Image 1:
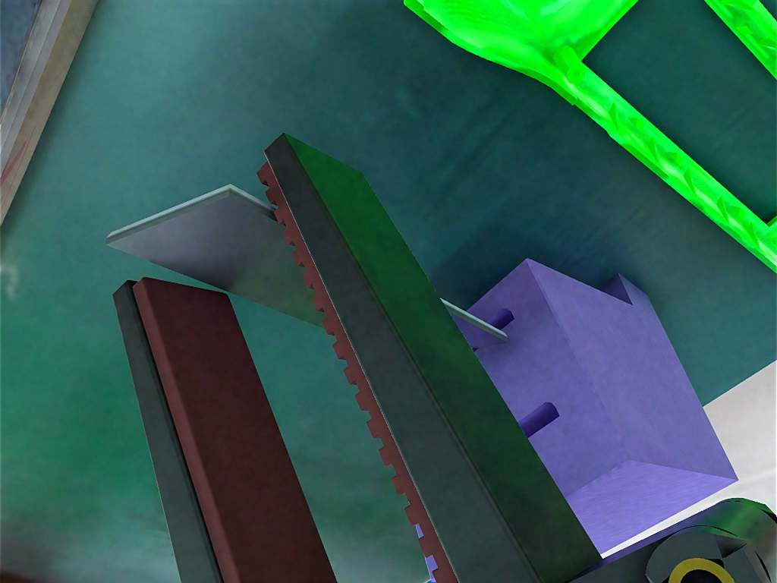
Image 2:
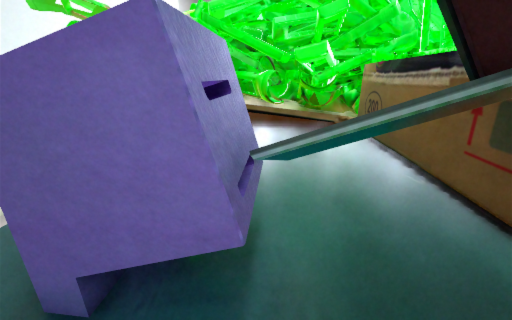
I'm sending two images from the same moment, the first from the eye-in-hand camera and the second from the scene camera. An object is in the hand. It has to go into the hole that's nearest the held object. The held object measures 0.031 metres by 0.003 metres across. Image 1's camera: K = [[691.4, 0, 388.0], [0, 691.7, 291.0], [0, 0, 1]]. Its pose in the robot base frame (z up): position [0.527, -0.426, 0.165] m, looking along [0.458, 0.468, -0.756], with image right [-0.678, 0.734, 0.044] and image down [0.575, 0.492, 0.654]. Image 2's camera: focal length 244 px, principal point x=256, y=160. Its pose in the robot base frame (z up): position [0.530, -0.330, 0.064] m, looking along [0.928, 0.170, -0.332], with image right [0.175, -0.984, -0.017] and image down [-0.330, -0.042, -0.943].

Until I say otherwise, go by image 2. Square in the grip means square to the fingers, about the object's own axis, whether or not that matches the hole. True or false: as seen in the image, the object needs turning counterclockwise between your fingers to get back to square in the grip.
True
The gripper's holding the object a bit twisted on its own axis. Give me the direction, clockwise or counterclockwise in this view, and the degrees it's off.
Clockwise, 23°
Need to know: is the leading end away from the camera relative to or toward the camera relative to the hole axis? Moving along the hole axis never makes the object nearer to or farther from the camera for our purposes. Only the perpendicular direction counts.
toward
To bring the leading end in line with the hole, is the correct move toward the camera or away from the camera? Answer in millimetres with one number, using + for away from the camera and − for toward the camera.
3.1
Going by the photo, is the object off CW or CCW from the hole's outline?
It's off 23° CW.
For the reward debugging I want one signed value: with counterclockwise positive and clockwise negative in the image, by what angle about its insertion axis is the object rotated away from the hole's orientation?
-23°
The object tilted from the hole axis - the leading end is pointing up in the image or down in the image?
down
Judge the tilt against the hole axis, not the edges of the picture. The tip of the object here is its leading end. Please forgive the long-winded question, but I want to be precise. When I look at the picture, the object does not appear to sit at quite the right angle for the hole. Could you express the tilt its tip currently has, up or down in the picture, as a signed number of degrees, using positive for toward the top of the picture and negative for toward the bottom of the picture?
-2°
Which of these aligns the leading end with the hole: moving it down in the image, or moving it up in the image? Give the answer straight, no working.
down
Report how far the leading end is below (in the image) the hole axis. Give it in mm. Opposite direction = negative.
-2.9
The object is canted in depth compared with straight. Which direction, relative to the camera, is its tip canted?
Away from the camera
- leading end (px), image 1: x=454, y=346
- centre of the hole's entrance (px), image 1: x=468, y=346
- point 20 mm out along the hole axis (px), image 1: x=417, y=331
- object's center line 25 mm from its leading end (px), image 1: x=401, y=322
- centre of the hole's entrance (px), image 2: x=247, y=171
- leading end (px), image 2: x=270, y=157
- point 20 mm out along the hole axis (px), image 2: x=303, y=157
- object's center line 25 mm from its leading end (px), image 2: x=346, y=134
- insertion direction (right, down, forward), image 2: [-0.95, 0.24, 0.19]
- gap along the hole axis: 9.5 mm
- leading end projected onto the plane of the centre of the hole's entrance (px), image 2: x=243, y=163
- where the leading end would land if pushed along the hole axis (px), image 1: x=478, y=353
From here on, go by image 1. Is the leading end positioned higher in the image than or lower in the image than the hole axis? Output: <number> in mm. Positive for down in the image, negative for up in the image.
1.1
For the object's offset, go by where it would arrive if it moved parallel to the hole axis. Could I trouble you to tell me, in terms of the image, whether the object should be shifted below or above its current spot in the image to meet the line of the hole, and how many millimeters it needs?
Above, 1.1 mm
